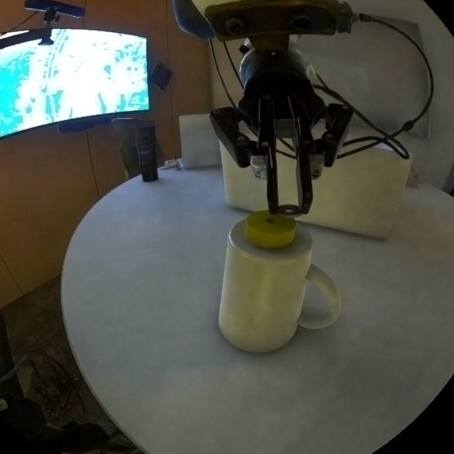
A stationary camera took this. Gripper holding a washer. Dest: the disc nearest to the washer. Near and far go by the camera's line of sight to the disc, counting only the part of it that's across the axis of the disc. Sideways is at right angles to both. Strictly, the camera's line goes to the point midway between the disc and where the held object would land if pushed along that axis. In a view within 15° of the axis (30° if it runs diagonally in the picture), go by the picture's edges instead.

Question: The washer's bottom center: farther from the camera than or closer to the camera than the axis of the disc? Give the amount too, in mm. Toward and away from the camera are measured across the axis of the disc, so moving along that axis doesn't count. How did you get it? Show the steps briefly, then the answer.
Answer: Bottom at (288, 212), disc at (271, 220)
Gap along the axis ≈ 8.3 mm
Pushed straight on, it lands at (287, 223)
Its miss has a component of 1.0 px closer to the camera
Scale that way ≈ 0.66 px/mm
Offset = 1.0 / 0.66 = 1.5 mm
Answer: 1.5 mm closer
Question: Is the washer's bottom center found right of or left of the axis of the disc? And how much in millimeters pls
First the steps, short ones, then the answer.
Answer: Bottom at (288, 212), disc at (271, 220)
Gap along the axis ≈ 8.3 mm
Pushed straight on, it lands at (287, 223)
Its miss has a component of 16.7 px right
Scale that way ≈ 1.41 px/mm
Offset = 16.7 / 1.41 = 11.8 mm
Answer: 11.8 mm right
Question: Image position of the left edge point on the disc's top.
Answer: (246, 217)
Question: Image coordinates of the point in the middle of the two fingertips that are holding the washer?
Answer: (289, 206)
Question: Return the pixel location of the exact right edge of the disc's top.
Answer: (296, 223)
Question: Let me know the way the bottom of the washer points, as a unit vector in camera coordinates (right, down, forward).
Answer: [0.12, 0.93, 0.35]
